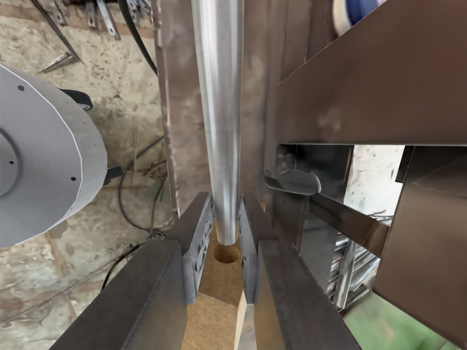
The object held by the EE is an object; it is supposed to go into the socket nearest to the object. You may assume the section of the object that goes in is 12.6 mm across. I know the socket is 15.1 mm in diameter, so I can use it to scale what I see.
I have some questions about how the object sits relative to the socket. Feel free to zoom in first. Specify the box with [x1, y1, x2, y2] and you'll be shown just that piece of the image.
[170, 150, 330, 310]
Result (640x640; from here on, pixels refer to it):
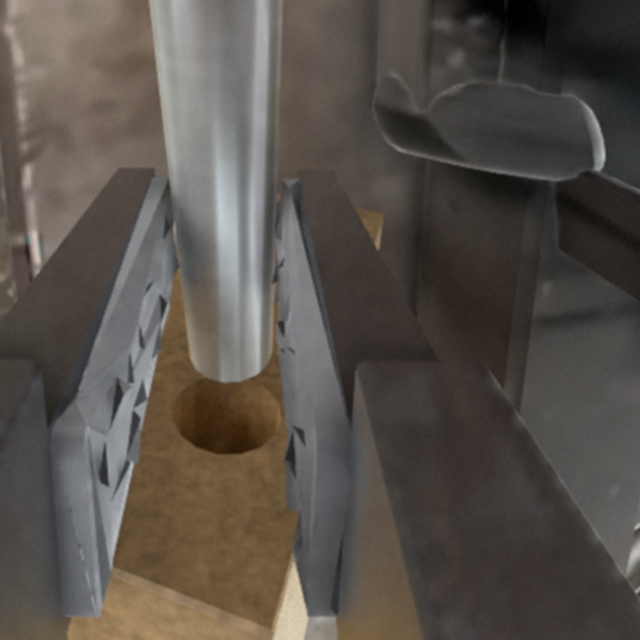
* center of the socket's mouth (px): (226, 411)
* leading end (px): (231, 356)
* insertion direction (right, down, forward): [-0.07, 0.97, 0.22]
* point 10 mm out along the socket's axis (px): (231, 348)
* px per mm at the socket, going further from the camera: 5.2
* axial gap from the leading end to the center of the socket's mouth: 9 mm
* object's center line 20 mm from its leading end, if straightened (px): (241, 220)
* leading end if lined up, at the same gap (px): (231, 354)
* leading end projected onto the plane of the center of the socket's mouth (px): (227, 413)
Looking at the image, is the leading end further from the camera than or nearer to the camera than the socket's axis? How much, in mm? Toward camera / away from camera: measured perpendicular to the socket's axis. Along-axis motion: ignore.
0 mm
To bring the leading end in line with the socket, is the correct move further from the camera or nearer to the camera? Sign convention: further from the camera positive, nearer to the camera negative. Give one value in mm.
0
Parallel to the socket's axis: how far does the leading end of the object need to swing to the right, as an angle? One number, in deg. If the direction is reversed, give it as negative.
-5
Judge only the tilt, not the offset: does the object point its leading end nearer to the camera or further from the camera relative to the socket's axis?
further
